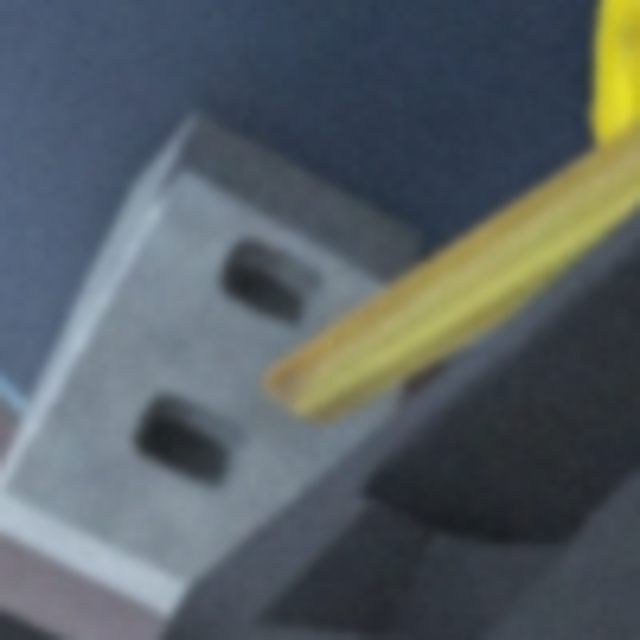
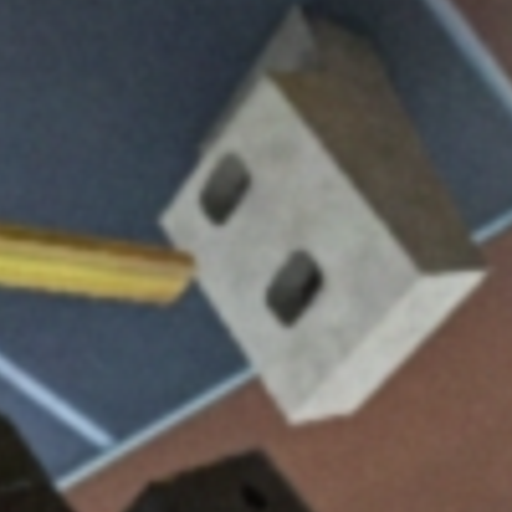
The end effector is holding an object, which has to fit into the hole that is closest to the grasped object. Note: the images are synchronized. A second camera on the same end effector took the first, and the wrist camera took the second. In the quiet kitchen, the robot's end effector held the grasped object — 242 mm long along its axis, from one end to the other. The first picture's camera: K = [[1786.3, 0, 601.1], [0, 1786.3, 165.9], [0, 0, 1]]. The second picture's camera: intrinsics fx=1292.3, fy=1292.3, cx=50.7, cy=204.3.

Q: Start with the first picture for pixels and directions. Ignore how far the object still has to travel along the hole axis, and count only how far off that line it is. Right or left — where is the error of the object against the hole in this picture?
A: Right

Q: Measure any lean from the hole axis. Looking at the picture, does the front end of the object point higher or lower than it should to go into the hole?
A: lower

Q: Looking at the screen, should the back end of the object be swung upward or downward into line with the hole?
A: downward

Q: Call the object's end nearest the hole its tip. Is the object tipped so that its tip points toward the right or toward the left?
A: Its tip points toward the left.

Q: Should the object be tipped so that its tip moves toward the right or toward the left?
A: Its tip should move toward the right.

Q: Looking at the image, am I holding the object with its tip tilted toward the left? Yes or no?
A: Yes
